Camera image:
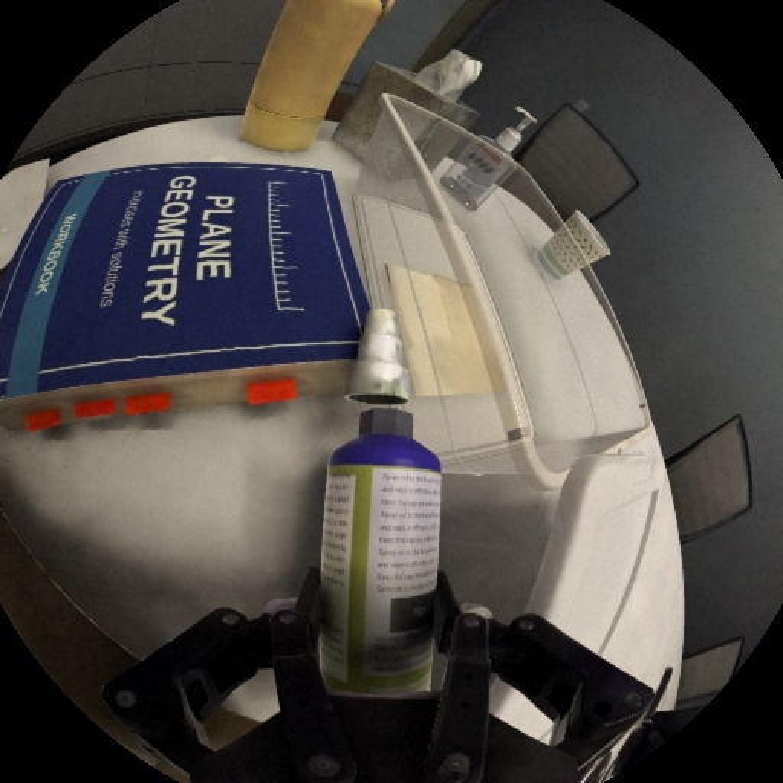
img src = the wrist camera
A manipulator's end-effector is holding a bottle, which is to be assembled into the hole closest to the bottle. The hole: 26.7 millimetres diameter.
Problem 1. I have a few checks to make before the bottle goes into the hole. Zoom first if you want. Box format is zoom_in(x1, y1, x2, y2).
zoom_in(260, 350, 530, 620)
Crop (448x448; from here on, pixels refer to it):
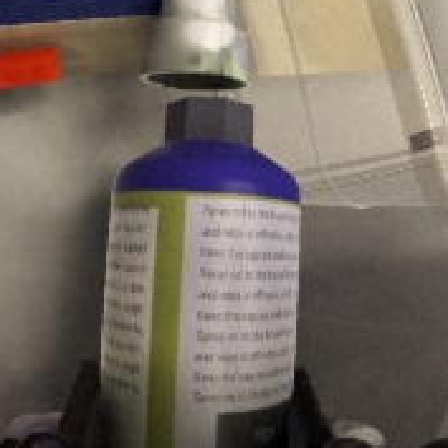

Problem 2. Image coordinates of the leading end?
(211, 110)

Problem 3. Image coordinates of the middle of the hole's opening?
(192, 81)

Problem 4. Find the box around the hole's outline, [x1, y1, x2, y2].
[146, 72, 239, 89]

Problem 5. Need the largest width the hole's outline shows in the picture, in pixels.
93 px

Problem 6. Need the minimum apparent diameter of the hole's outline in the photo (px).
16 px

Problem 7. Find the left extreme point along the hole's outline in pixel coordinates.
(145, 78)

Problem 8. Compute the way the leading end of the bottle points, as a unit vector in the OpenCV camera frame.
[0.05, -0.93, 0.36]

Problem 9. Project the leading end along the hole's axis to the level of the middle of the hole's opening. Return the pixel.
(213, 81)

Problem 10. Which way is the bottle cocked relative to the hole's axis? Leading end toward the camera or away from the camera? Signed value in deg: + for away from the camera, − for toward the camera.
9.9

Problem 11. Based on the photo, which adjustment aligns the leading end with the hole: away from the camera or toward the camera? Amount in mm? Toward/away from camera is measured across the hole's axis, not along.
Unclear from this view: probably between 4.0 mm toward and 15.0 mm away. A closer look or another angle would help.
